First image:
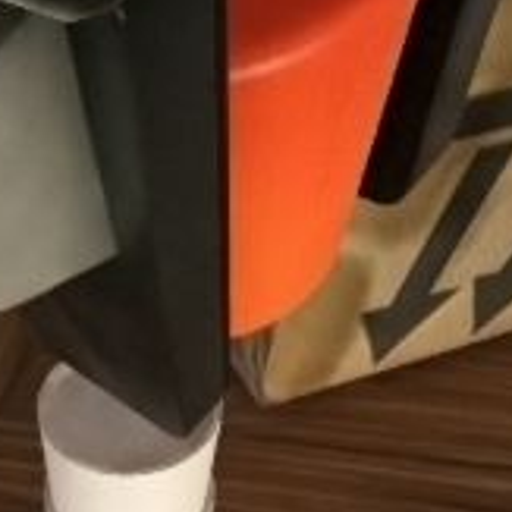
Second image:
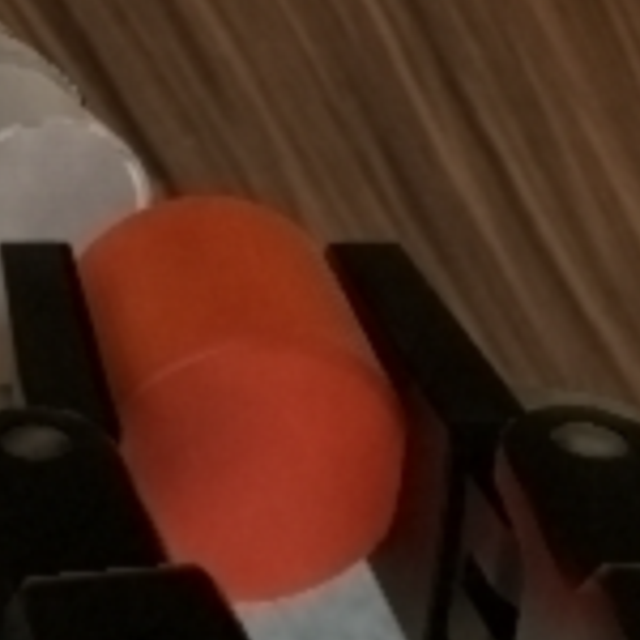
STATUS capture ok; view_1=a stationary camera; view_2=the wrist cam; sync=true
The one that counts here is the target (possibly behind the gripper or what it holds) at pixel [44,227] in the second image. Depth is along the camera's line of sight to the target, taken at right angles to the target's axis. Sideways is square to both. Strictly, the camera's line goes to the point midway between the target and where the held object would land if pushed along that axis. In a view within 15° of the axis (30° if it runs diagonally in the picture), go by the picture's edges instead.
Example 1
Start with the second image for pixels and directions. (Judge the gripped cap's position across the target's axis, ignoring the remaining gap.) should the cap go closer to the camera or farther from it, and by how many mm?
closer to the camera, 7 mm
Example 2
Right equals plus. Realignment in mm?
-4 mm
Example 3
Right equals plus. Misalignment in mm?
4 mm
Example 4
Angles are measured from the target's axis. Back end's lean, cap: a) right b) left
b
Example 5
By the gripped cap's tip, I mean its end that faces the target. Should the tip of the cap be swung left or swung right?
It should be swung left.
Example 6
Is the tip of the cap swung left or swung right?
It's swung right.
